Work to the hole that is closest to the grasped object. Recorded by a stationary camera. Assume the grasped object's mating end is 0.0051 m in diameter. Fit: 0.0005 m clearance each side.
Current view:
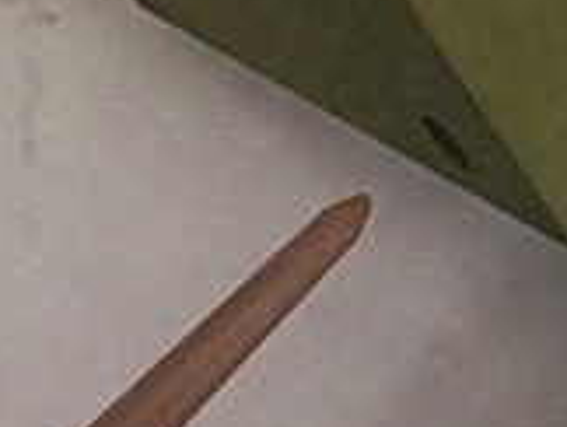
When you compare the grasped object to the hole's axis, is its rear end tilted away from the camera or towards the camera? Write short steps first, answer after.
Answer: If it were straight, the grasped object would be seen about 79° from end-on
It's seen about 67° from end-on
Its rear end leans 79 - 67 = 12° towards the camera, so its leading end points away from the camera
=> towards
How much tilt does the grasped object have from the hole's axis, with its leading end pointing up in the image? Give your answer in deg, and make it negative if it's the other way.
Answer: 4
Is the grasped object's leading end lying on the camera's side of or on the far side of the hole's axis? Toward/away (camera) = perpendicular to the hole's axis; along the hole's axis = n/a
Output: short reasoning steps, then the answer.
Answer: Leading end at [366, 198], hole at [448, 144]
Gap along the axis ≈ 8.4 mm
Pushed straight in, it lands at [444, 131]
Its miss has a component of 5.6 px towards the camera
Scale that way ≈ 2.56 px/mm
Offset = 5.6 / 2.56 = 2.2 mm
=> camera's side
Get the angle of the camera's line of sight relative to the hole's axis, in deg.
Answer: 78°
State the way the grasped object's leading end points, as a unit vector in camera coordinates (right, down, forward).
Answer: [0.68, -0.64, 0.36]
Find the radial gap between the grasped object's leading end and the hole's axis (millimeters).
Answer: 2.4 mm
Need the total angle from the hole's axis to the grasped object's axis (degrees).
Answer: 12°
